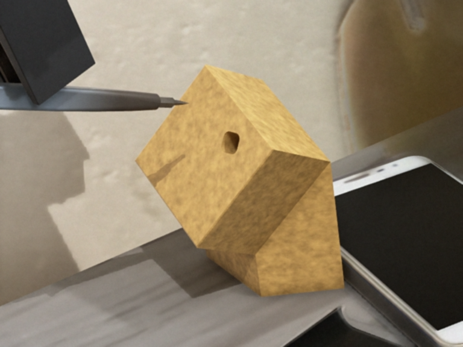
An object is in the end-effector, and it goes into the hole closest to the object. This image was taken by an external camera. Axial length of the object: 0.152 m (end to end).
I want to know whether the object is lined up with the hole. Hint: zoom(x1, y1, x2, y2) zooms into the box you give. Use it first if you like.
zoom(80, 0, 290, 210)
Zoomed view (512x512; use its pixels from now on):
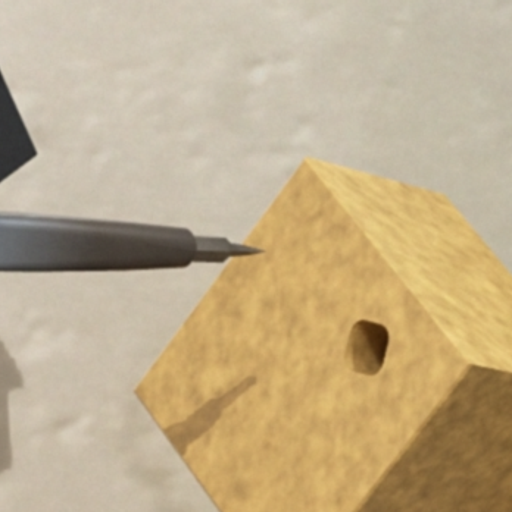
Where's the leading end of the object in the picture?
(261, 250)
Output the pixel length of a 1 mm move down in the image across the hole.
6.2
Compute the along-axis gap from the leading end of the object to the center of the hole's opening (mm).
28 mm
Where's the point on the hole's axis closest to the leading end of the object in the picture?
(248, 322)
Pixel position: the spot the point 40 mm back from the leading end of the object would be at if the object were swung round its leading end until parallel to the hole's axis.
(76, 206)
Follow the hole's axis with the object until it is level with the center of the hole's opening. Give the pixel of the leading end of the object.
(378, 278)
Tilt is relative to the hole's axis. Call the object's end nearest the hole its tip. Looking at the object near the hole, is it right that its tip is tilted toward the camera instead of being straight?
Yes
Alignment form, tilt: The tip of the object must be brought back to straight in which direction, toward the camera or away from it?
The tip must be brought back 8° away from the camera.
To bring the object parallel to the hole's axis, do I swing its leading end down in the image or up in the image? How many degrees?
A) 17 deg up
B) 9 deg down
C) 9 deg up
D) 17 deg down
B
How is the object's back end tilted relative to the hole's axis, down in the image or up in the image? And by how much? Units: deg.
down, 9 deg
